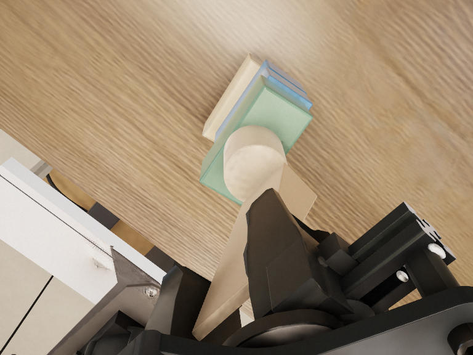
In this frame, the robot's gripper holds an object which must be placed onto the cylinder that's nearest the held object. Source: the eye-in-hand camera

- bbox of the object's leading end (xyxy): [242, 161, 315, 232]

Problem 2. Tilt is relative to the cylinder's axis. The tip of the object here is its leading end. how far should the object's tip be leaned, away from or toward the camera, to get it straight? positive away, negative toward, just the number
-11°
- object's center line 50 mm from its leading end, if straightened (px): (292, 260)

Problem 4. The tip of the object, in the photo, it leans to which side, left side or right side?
right

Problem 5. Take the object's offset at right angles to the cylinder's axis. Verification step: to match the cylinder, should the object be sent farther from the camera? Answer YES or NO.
NO

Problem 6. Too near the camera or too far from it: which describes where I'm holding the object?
Too far from it.
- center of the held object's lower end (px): (278, 198)
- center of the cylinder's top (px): (256, 175)
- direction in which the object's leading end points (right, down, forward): [0.23, -0.24, 0.94]
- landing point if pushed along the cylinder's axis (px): (276, 192)
